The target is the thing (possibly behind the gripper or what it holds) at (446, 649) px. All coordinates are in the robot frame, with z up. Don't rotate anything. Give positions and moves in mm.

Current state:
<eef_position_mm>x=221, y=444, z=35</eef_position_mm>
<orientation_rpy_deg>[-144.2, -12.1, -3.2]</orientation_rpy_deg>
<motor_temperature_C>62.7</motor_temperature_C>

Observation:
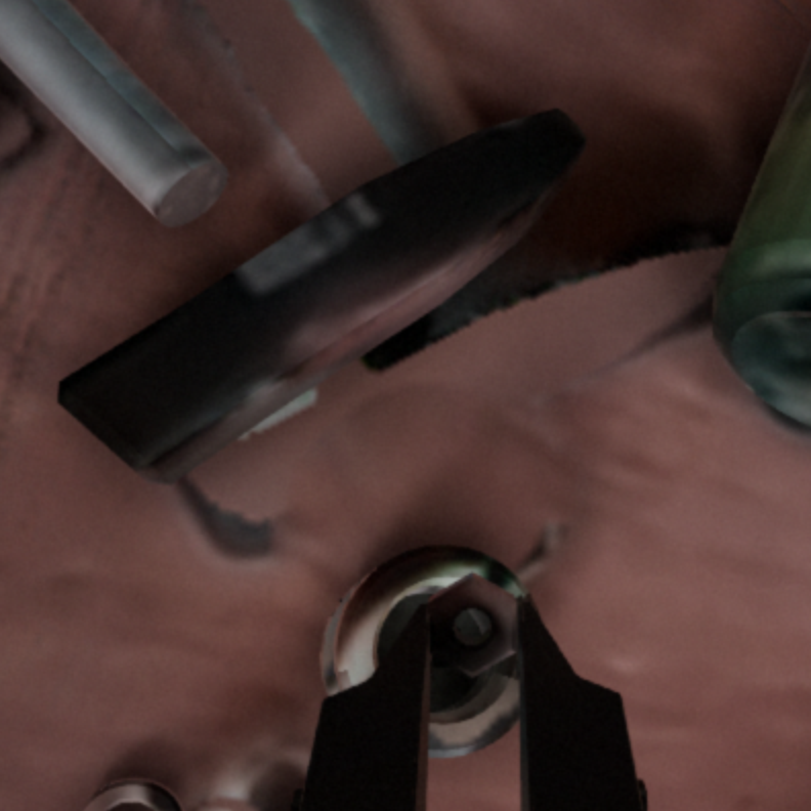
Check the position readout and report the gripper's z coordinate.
35
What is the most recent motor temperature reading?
62.7 C
